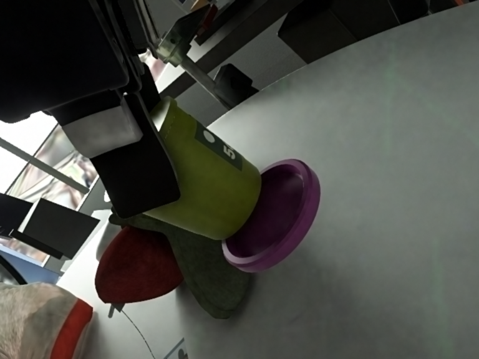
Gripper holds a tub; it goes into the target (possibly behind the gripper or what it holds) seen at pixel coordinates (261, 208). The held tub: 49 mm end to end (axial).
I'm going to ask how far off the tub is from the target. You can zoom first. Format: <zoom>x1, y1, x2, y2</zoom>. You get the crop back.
<zoom>160, 80, 390, 310</zoom>
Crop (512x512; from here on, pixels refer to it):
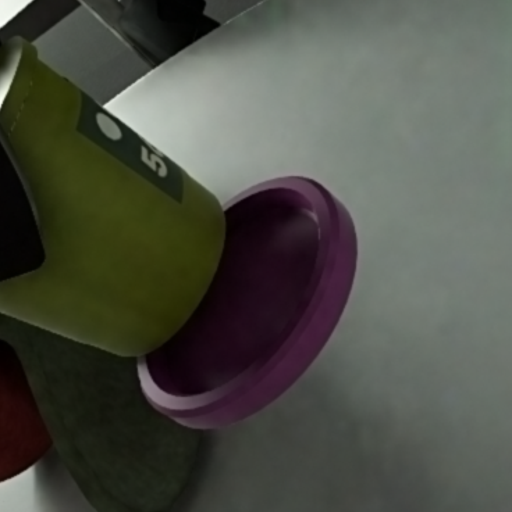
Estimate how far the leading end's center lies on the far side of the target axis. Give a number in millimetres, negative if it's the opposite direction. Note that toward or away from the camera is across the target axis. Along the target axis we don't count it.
18
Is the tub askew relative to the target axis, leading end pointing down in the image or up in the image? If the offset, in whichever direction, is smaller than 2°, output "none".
Up
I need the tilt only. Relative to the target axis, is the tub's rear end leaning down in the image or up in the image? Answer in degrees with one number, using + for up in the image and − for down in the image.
-4
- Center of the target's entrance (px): [226, 286]
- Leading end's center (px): [166, 273]
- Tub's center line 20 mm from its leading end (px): [84, 226]
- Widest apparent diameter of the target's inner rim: 235 px
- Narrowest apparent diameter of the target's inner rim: 122 px
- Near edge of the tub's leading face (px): [203, 301]
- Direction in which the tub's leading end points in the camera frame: [0.77, 0.48, 0.43]
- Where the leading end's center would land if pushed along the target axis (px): [174, 279]
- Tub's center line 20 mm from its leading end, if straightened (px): [89, 219]
